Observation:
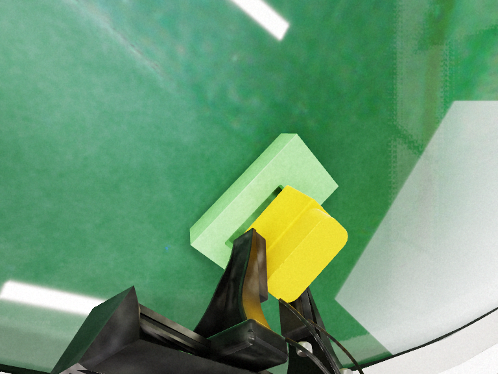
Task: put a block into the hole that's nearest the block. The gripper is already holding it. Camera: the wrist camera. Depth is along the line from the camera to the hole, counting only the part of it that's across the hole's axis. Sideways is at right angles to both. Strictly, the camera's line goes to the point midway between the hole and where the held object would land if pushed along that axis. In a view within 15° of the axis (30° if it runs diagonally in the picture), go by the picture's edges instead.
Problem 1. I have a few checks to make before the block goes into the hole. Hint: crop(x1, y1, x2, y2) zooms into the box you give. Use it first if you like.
crop(180, 110, 340, 270)
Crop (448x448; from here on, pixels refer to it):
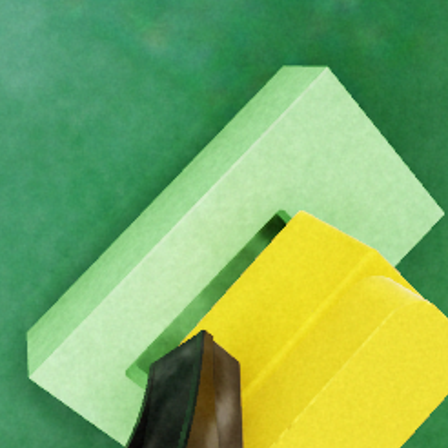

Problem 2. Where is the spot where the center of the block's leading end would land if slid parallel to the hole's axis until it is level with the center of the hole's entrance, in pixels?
(254, 311)

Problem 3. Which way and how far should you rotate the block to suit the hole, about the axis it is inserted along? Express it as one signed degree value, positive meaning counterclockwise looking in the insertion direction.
-2.4°

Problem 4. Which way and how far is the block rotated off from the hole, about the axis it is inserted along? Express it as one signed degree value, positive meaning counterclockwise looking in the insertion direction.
+2.4°

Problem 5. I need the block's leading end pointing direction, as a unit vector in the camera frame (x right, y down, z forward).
[-0.27, -0.25, 0.93]

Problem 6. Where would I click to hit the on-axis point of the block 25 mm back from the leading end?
(299, 359)

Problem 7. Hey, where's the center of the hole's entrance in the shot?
(241, 325)

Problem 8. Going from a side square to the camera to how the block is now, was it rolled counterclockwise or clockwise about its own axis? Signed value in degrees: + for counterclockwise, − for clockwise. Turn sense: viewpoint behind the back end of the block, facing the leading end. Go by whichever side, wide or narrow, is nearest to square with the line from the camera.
5.8

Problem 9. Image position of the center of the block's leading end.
(263, 320)

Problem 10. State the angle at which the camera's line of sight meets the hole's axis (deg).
31.8°

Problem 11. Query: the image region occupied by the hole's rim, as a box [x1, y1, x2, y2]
[122, 207, 351, 436]

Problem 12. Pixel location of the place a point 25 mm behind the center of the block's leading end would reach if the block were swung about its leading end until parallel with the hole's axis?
(300, 358)
